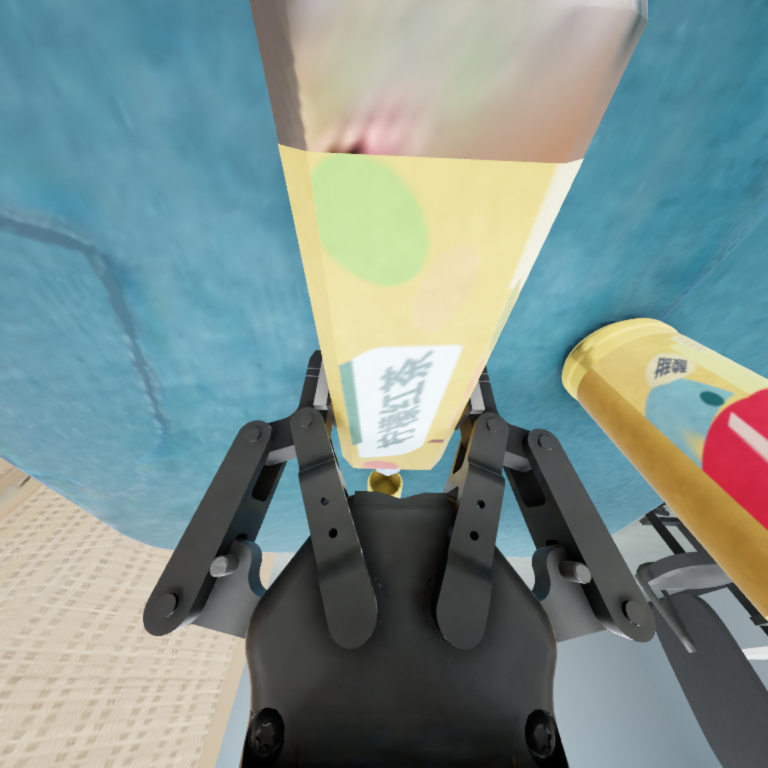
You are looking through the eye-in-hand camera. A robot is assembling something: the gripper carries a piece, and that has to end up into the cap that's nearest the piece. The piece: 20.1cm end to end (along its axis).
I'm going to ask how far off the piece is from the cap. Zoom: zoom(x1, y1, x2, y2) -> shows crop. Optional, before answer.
zoom(290, 380, 450, 540)
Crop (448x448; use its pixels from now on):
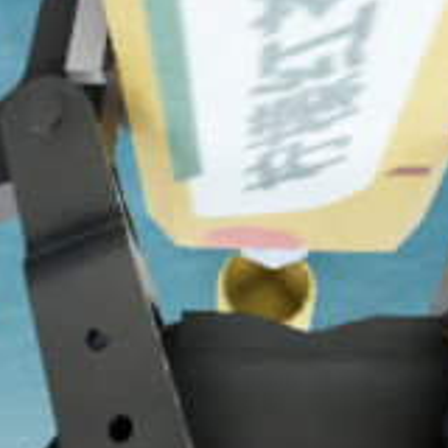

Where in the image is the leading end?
(274, 226)

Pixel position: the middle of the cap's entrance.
(266, 283)

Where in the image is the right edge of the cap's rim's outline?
(309, 288)

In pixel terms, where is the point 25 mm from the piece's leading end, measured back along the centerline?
(278, 184)

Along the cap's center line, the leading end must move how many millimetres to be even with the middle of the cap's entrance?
24.2 mm

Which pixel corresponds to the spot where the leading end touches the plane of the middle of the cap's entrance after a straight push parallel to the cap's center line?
(269, 273)

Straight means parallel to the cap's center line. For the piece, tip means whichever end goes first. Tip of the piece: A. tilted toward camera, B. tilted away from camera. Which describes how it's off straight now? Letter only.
B

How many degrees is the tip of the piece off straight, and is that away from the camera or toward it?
11°, away from the camera

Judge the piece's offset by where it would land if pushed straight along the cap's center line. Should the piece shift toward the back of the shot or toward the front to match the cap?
Toward the front

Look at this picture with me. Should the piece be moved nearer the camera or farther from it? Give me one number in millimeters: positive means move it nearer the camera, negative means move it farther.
+3.3 mm
